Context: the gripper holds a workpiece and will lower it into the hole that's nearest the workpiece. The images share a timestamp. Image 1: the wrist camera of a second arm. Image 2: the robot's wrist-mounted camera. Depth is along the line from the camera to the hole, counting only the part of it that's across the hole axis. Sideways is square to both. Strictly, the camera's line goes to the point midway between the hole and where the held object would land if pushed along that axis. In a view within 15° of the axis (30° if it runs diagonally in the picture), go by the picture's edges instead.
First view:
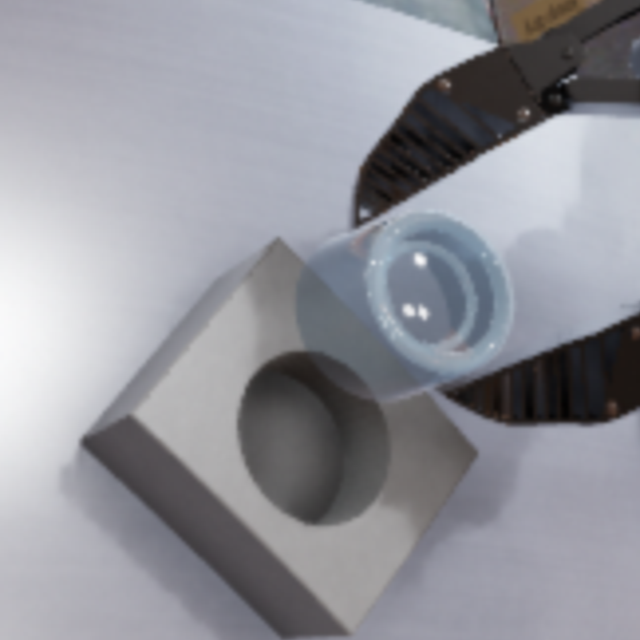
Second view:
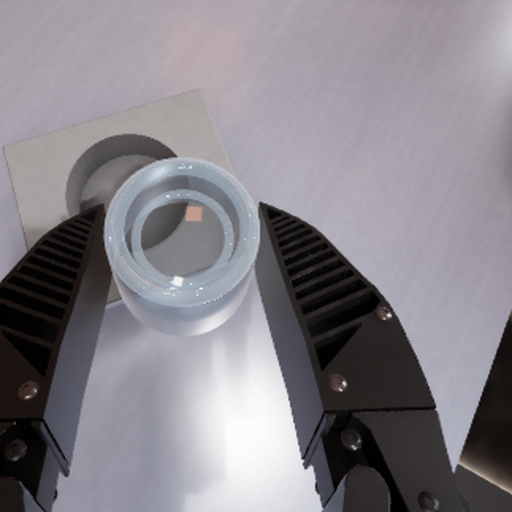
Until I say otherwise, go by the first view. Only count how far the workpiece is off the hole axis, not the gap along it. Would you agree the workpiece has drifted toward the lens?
No
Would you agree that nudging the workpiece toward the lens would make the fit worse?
No
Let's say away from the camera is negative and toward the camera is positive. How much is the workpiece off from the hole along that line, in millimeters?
-28.7 mm
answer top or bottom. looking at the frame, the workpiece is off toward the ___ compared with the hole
top
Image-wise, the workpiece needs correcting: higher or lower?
Lower
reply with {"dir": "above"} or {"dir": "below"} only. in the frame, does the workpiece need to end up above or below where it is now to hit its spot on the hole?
{"dir": "below"}
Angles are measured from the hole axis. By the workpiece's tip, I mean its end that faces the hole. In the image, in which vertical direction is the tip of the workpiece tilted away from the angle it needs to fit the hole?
Up
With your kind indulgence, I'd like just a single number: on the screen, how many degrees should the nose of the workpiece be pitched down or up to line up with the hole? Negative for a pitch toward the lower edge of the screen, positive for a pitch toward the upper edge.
-2°
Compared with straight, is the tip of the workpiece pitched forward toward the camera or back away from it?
The tip is pitched back away from the camera.
